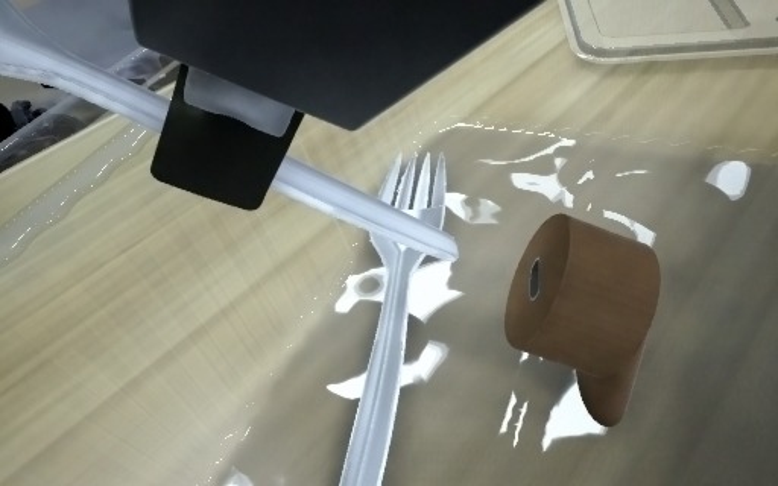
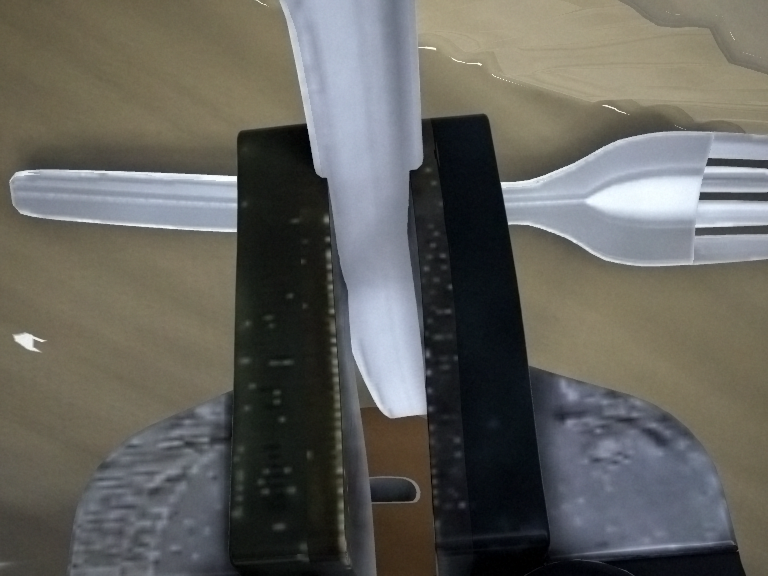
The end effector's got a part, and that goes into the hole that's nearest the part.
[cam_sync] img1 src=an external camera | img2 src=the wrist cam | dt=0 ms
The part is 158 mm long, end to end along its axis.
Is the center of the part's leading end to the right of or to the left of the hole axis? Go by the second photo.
Right
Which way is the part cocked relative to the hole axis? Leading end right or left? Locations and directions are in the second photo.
Right
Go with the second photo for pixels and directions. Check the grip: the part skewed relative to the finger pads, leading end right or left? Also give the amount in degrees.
Right, 3 degrees
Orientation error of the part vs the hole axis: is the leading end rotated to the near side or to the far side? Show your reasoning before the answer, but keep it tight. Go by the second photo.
Leading end at x=410, y=411
50 mm back along its center line: x=374, y=267
If it were straight, that would be at x=470, y=158
The difference has a component of 102.5 px to the near side
At about 6.12 px/mm, that's 102.5 / 6.12 = 16.7 mm
Its tail end leans asin(16.7 / 50) = 20° that way, so its leading end points to the far side
=> Far side
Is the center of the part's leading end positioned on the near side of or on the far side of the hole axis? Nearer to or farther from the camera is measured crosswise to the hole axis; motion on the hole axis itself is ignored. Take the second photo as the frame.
Far side
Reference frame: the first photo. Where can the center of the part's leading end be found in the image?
x=456, y=251
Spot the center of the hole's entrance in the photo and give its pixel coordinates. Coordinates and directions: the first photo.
x=534, y=279
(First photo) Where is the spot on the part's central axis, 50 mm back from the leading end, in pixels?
x=267, y=172
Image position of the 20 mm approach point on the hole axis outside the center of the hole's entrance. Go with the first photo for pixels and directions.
x=457, y=252
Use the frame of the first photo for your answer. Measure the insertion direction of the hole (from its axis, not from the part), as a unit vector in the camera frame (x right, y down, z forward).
[0.94, 0.33, 0.08]
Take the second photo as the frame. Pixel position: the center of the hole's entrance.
x=382, y=489
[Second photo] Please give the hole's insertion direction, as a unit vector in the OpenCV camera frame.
[-0.11, 0.68, 0.73]
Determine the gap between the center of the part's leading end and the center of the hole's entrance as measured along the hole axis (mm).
19.6 mm
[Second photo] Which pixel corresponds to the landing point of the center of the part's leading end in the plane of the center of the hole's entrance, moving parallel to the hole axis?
x=395, y=477
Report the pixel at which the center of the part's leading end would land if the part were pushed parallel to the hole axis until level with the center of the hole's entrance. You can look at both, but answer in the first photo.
x=530, y=278
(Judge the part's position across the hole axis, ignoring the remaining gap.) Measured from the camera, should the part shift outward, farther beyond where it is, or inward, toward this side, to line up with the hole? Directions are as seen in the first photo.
Inward
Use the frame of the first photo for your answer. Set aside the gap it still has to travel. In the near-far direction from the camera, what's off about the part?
It's too far from the camera.
